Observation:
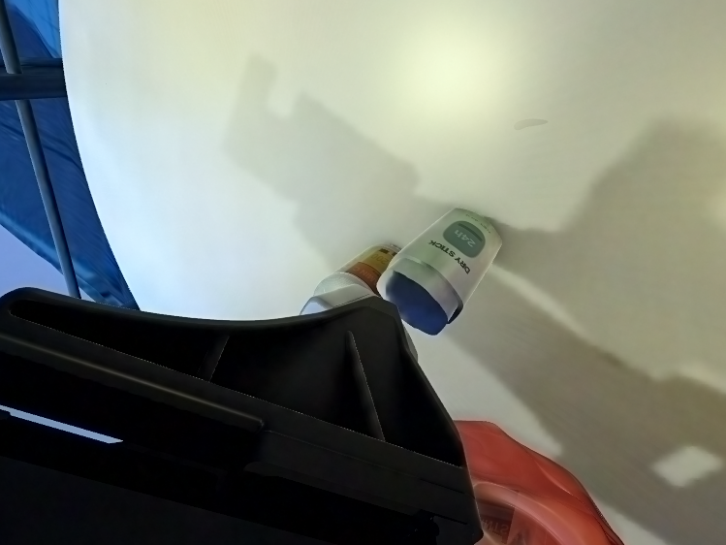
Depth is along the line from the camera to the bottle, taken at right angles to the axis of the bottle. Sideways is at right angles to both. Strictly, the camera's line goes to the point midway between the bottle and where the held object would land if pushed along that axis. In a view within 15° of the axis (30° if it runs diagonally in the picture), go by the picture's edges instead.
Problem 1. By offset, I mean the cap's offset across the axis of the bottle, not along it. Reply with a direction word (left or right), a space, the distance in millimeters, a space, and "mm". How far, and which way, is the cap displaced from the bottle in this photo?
left 3 mm

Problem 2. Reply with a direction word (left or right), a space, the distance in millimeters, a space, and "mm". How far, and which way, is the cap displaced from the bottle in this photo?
left 3 mm

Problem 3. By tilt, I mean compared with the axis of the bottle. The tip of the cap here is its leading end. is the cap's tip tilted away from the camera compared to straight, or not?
yes

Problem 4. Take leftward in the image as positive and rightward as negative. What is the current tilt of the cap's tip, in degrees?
-13°

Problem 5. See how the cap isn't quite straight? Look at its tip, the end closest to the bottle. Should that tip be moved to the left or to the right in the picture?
Left

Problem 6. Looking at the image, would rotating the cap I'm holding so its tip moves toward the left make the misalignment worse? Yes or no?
No
